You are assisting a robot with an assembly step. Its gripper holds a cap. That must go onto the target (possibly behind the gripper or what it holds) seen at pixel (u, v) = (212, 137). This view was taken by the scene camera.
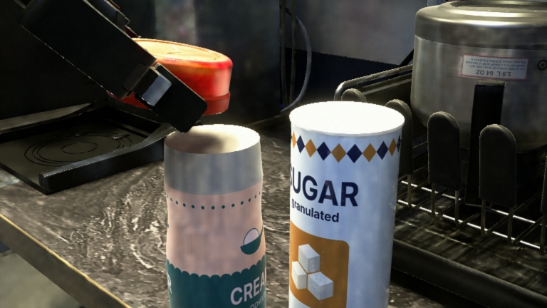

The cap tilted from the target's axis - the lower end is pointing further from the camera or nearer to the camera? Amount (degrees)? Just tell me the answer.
1 degree nearer

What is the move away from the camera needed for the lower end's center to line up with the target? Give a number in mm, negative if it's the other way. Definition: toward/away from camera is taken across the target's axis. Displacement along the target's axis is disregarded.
3.4

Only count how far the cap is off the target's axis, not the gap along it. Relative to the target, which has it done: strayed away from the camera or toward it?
toward

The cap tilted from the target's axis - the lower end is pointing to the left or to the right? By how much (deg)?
11 degrees left

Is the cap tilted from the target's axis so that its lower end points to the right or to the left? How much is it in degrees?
11 degrees left

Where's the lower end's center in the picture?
(168, 98)

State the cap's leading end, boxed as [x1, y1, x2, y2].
[105, 82, 227, 115]

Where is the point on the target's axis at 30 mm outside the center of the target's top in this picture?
(210, 92)

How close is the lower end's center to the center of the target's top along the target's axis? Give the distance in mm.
28.3 mm

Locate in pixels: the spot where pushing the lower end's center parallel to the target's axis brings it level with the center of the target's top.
(170, 141)
